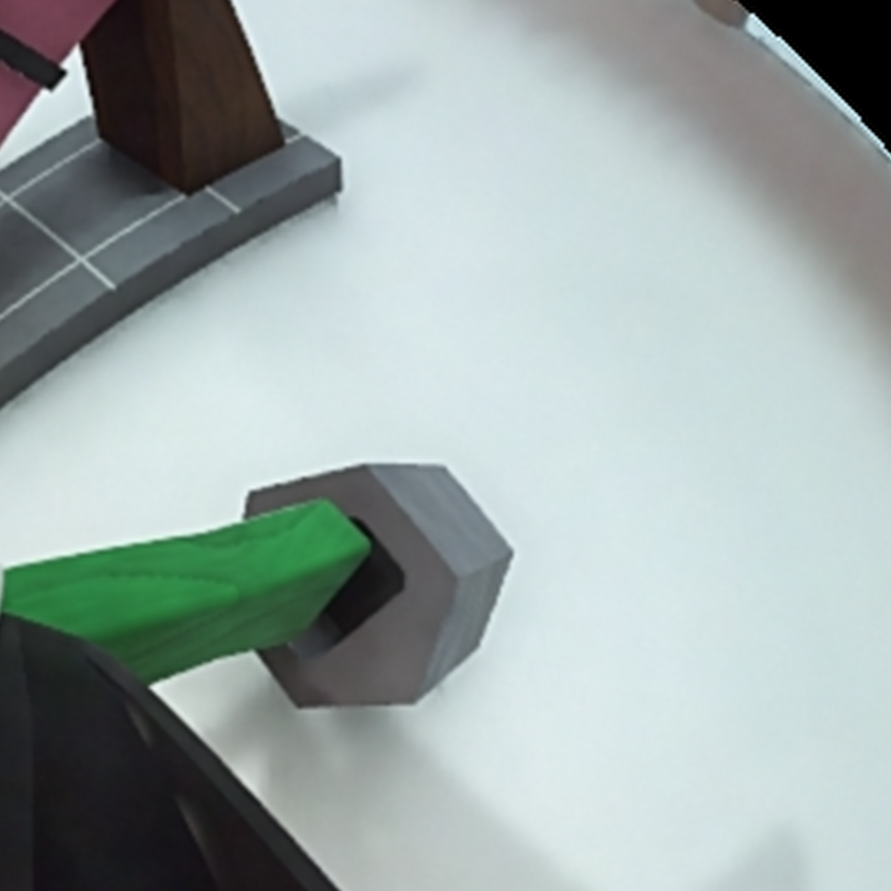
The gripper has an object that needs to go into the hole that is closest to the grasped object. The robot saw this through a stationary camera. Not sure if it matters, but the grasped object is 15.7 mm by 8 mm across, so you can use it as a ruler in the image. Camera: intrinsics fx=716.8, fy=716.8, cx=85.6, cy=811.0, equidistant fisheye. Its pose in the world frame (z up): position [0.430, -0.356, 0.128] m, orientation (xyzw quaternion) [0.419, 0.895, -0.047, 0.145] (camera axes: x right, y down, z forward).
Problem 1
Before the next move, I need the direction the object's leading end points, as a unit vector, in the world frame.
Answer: [-0.57, 0.15, -0.81]

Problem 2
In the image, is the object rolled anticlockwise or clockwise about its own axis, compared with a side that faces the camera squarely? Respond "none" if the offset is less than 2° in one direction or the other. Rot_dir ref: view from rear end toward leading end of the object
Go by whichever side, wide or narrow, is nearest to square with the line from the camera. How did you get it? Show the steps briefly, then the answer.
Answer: Across its leading end, its midline runs from (284, 546) to (335, 597)
Square to the camera, that would run from (299, 535) to (319, 607)
So it's rolled about 34° anticlockwise
Answer: Anticlockwise

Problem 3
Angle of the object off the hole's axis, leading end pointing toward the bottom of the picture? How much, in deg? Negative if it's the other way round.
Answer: +1

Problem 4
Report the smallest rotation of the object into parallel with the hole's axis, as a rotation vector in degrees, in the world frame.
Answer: [-1, 0, 1]

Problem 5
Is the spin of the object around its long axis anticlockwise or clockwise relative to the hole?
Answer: Anticlockwise

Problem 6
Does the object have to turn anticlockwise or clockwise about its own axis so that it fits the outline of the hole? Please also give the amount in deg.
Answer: Clockwise, 7°

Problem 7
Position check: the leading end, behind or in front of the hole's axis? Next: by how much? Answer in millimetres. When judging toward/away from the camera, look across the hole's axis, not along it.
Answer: In front, 1.1 mm

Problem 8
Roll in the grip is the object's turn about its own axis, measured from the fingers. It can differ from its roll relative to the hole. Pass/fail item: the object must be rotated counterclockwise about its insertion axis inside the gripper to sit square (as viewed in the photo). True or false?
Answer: False

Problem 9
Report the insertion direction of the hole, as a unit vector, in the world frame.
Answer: [-0.58, 0.12, -0.81]

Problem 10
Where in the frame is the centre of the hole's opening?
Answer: (330, 593)

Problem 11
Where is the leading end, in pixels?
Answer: (309, 571)

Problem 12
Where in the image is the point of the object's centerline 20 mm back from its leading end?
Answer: (202, 598)

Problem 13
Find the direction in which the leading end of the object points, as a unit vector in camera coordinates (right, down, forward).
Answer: [0.70, -0.37, 0.61]

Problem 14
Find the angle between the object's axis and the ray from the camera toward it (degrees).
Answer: 28°

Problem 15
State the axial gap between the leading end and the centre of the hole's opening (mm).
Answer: 5.1 mm

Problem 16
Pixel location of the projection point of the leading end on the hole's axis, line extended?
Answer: (311, 600)

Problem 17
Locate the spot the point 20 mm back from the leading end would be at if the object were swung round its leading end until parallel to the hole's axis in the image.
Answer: (206, 602)

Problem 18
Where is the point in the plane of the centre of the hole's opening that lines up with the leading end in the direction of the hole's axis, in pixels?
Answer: (329, 565)

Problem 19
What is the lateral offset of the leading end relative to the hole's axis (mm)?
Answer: 3.2 mm
